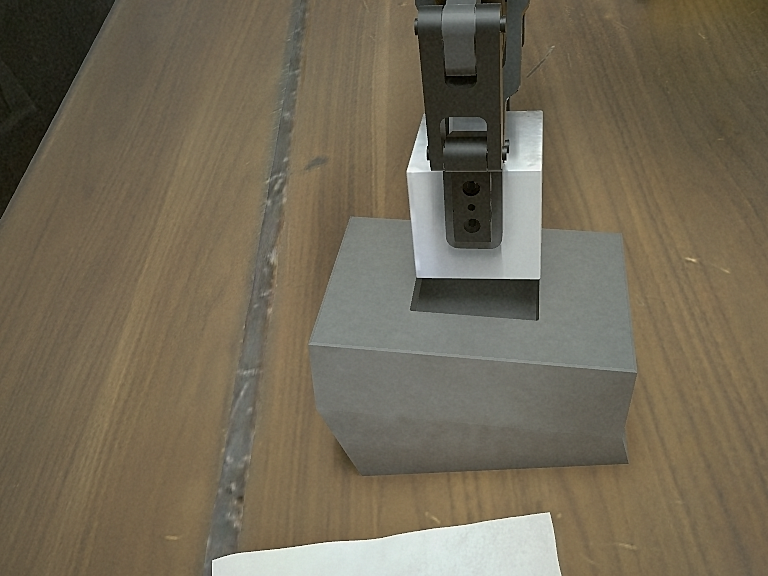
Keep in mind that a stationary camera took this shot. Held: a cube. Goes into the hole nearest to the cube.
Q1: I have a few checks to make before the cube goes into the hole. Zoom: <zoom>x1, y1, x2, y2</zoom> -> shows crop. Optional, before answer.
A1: <zoom>350, 170, 570, 390</zoom>
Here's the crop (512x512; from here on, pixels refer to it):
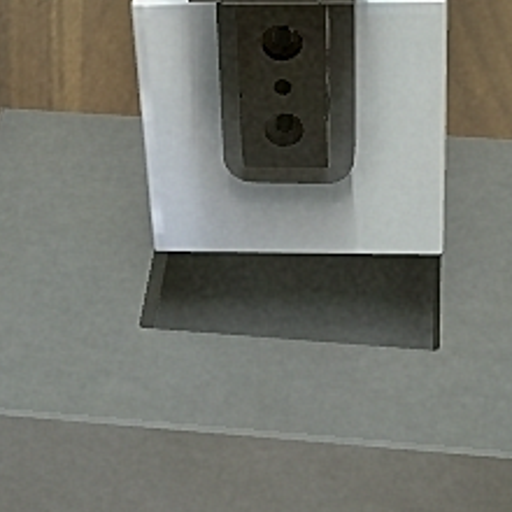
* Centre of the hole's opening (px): (298, 242)
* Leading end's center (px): (306, 172)
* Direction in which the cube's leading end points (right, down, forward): [0.10, 0.81, 0.58]
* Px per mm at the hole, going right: 5.4
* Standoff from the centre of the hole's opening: 0.0082 m
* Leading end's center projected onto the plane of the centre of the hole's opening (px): (304, 206)
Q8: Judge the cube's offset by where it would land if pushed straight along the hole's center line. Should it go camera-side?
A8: Yes.
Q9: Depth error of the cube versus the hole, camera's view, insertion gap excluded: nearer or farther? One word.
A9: farther
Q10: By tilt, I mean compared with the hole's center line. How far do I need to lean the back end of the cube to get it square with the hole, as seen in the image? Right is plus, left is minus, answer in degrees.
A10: 4°
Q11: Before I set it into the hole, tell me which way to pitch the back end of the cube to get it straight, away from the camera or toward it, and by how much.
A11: Toward the camera by 3°
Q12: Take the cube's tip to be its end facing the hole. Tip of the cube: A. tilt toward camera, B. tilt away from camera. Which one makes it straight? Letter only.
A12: B
